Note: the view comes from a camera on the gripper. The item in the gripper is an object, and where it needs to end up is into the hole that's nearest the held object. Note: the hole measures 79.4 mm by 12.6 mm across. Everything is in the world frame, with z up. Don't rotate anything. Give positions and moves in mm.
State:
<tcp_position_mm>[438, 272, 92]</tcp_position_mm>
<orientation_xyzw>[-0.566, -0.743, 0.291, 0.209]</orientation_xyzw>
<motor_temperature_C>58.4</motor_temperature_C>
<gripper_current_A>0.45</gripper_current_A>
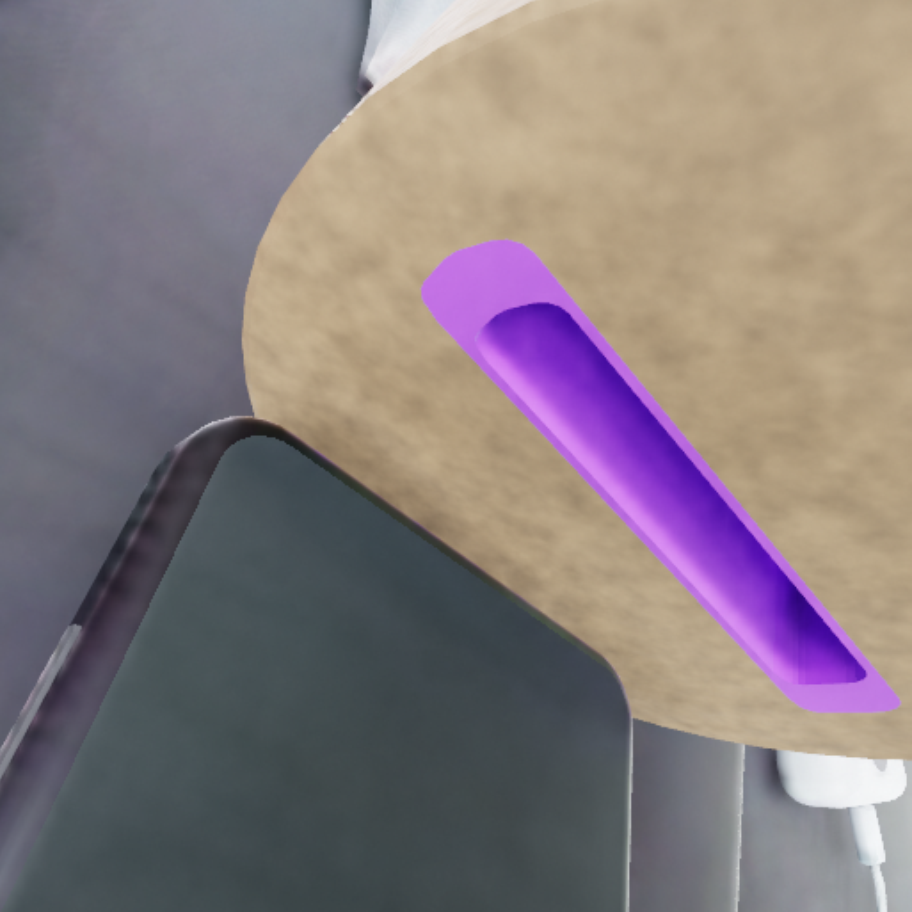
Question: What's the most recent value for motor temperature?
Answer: 58.4 C
